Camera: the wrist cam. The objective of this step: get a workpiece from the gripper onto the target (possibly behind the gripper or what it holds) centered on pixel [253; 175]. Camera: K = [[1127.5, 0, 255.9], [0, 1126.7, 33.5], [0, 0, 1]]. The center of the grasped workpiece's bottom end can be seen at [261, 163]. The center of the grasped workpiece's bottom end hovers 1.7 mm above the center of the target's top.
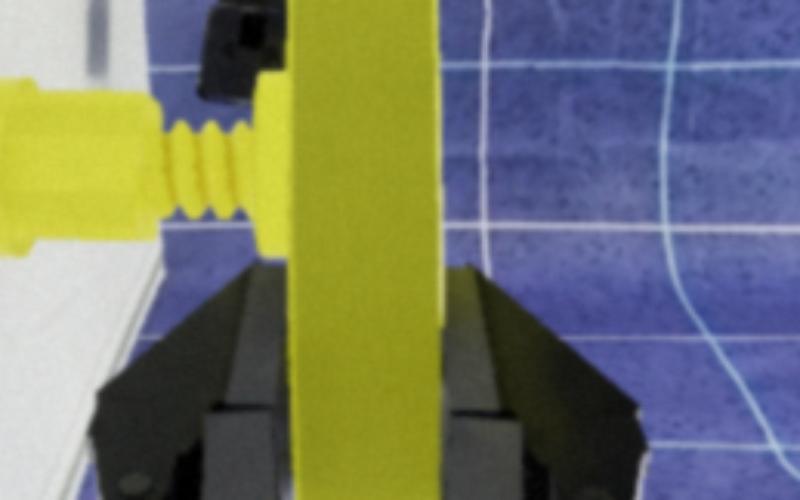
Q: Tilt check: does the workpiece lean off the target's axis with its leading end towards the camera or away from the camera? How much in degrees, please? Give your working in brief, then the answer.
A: If it were straight, the workpiece would be seen about 86° from end-on
It's seen about 85° from end-on
Its back end leans 86 - 85 = 1° towards the camera, so its leading end points away from the camera
Answer: away, 1°
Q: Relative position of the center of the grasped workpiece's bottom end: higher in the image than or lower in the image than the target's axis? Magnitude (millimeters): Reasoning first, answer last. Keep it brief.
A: Leading end at [261, 163], target at [253, 175]
Gap along the axis ≈ 1.7 mm
Pushed straight on, it lands at [253, 163]
Its miss has a component of 12.6 px up in the image
Scale that way ≈ 4.5 px/mm
Offset = 12.6 / 4.5 = 2.8 mm
Answer: higher, 2.8 mm
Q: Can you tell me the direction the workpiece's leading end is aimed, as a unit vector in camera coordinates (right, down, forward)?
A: [-1.00, 0.01, 0.10]
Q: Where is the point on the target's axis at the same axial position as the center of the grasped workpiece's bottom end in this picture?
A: [261, 175]
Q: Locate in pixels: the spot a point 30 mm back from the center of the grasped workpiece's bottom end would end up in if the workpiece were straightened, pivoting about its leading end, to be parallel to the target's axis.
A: [396, 165]
